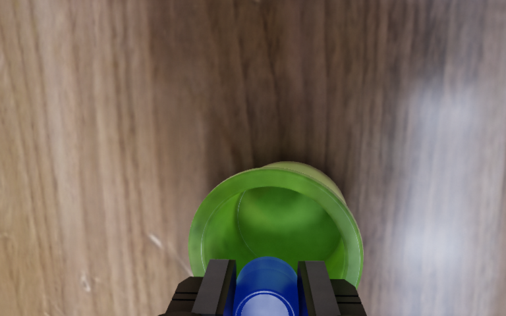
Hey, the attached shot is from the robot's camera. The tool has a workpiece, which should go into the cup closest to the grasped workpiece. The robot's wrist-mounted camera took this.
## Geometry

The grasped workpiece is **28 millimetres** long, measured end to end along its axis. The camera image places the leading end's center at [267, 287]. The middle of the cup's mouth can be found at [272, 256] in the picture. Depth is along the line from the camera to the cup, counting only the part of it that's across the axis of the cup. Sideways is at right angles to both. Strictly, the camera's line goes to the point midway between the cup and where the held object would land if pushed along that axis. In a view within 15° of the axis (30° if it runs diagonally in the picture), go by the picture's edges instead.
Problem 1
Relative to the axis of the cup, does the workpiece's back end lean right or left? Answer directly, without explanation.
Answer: right
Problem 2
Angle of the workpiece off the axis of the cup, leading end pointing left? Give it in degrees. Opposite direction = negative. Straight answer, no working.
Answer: +5
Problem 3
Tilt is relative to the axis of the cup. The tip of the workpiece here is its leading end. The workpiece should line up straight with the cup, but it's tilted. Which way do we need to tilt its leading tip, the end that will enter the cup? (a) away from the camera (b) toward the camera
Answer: b
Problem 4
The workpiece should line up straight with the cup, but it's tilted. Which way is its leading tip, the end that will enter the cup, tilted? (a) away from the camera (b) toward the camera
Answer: a
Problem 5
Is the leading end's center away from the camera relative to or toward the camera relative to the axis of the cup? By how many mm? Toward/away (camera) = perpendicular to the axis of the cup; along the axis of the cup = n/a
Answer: 8.5 mm away
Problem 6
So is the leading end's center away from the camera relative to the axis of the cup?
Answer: yes
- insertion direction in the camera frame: [0.20, -0.23, 0.95]
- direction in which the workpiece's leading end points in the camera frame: [0.05, -0.07, 1.00]
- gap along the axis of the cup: 2.6 mm
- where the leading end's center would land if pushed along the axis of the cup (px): [269, 283]
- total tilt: 13°
